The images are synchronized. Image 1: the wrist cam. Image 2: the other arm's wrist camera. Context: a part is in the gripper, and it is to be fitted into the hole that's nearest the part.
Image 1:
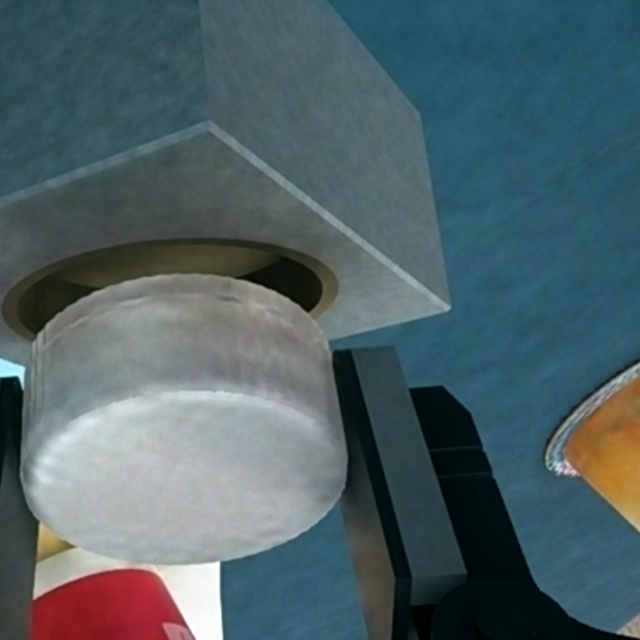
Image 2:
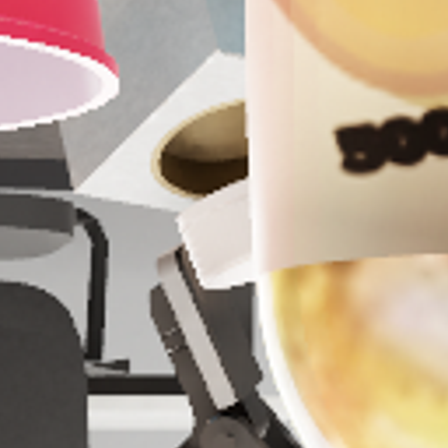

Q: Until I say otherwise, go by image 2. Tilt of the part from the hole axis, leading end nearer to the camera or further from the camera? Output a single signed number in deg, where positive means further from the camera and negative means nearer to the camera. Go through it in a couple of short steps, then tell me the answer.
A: If it were straight, the part would be seen about 60° from end-on
It's seen about 80° from end-on
Its back end leans 80 - 60 = 20° further from the camera, so its leading end points nearer to the camera
Answer: -20

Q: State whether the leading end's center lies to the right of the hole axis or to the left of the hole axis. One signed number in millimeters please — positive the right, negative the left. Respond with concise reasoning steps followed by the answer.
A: Leading end at (255, 191), hole at (243, 149)
Gap along the axis ≈ 10.2 mm
Pushed straight in, it lands at (246, 154)
Its miss has a component of 1.3 px to the right
Scale that way ≈ 4.3 px/mm
Offset = 1.3 / 4.3 = 0.3 mm
Answer: +0.3

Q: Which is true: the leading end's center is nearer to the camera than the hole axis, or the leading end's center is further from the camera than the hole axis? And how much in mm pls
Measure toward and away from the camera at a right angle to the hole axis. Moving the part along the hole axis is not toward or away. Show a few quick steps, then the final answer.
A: Image 2: leading end at (255, 191), hole at (243, 149)
Image 1: leading end at (177, 375), hole at (169, 306)
Let g be the gap along the axis, d the offset away from image 2's camera, and s the offset to the right in image 2
s ≈ 0.3 mm
In image 2 it looks 9.9 mm out along the axis: 0.86 g + 0.52 d = 9.9
In image 1 it looks 8.8 mm out along the axis: 0.94 g - 0.33 d - 0.1 s = 8.8
Solving: g = 10.2 mm, d = 2.2 mm
Answer: 2.2 mm further

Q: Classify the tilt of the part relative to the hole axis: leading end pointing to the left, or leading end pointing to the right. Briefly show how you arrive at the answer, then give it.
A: Leading end at (255, 191)
10 mm back along its center line: (271, 231)
If it were straight, that would be at (265, 227)
The difference has a component of 4.6 px to the right
At about 4.35 px/mm, that's 4.6 / 4.35 = 1.1 mm
Its back end leans asin(1.1 / 10) = 6° that way, so its leading end points to the left
Answer: Left
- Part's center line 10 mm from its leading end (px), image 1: (181, 441)
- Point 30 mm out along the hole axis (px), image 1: (186, 534)
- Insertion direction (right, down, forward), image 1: [-0.05, -0.94, 0.34]
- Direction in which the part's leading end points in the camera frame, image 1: [-0.02, -0.77, 0.64]
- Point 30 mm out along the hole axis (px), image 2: (272, 260)
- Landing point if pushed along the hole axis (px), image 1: (171, 300)

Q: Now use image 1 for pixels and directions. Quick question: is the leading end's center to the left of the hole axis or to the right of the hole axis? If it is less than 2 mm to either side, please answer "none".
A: none
